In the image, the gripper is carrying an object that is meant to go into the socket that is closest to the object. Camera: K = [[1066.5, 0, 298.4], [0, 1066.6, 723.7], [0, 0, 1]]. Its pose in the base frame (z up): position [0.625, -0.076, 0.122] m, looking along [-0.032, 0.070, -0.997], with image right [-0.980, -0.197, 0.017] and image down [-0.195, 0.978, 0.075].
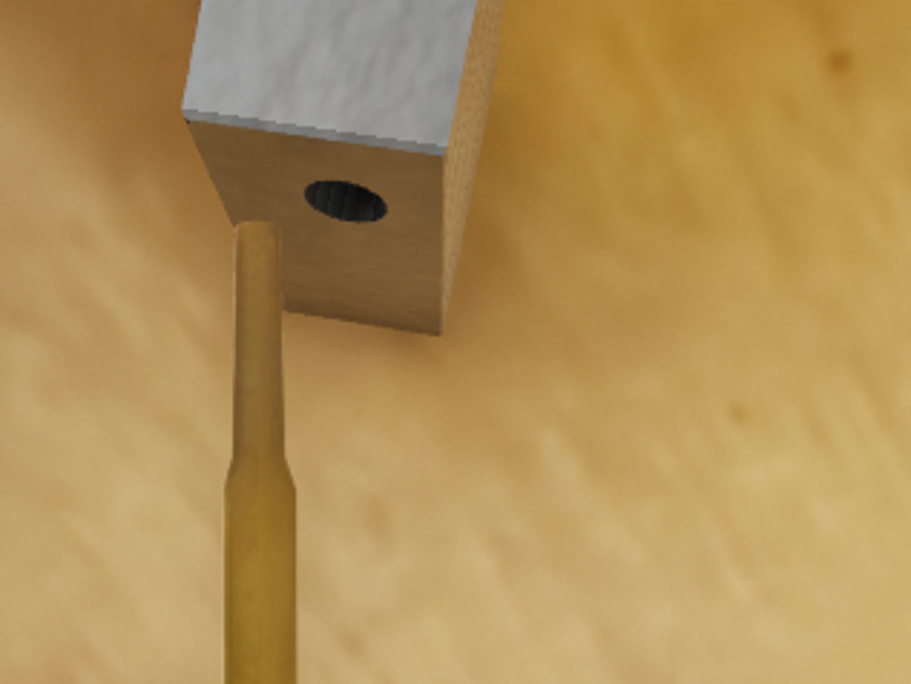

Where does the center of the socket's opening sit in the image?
(345, 202)

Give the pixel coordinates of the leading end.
(257, 227)

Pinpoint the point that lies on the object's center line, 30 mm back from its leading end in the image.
(260, 622)

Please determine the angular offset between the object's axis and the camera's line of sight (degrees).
75°

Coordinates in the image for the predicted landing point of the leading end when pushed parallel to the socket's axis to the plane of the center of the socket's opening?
(271, 154)

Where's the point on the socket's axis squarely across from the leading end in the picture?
(332, 270)

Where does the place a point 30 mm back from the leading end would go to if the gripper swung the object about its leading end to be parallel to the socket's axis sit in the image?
(183, 615)

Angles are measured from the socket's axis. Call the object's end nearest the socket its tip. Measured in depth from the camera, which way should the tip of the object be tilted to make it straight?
Away from the camera

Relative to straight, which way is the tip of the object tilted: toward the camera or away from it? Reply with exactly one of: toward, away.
toward

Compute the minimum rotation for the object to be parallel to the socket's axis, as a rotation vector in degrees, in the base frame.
[6, 0, -11]

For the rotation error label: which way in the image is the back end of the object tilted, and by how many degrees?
Right, 12°

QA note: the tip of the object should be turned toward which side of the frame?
Right

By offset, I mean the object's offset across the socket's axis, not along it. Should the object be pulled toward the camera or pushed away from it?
pushed

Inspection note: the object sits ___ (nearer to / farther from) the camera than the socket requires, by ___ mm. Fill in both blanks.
Nearer to, 5.3 mm

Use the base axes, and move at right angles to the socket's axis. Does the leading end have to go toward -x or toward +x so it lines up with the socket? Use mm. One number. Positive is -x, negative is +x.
6.1

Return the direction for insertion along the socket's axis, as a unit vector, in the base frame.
[0.00, -1.00, 0.00]
